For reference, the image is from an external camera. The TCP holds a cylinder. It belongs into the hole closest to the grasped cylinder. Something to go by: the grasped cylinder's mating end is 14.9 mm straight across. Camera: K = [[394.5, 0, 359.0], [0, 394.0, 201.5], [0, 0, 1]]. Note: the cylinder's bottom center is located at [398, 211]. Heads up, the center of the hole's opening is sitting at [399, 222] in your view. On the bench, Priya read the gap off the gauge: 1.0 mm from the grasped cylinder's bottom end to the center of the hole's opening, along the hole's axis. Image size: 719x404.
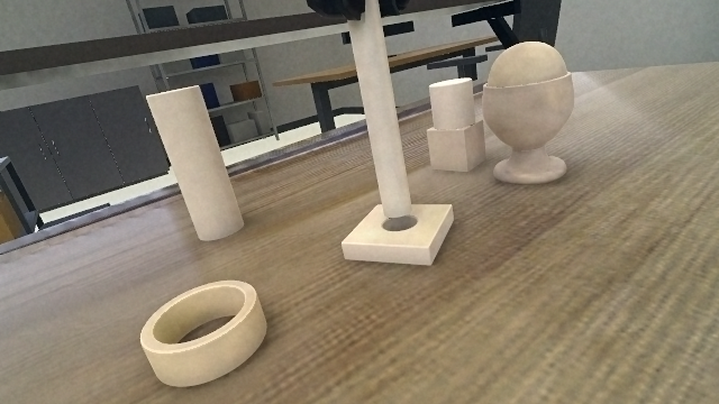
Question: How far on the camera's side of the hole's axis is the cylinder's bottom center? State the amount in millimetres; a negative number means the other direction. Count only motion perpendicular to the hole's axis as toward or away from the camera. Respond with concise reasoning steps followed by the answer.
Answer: Bottom at [398, 211], hole at [399, 222]
Gap along the axis ≈ 1.0 mm
Pushed straight in, it lands at [398, 213]
Its miss has a component of 9.2 px further from the camera
Scale that way ≈ 0.81 px/mm
Offset = 9.2 / 0.81 = 11.4 mm
Answer: -11.4
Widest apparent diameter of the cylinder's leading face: 29 px
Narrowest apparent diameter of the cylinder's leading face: 11 px
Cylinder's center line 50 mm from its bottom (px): [380, 116]
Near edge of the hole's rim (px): [401, 230]
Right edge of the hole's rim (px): [417, 219]
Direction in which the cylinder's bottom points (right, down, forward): [0.20, 0.92, 0.34]
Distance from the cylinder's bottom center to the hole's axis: 11.4 mm
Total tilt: 1°
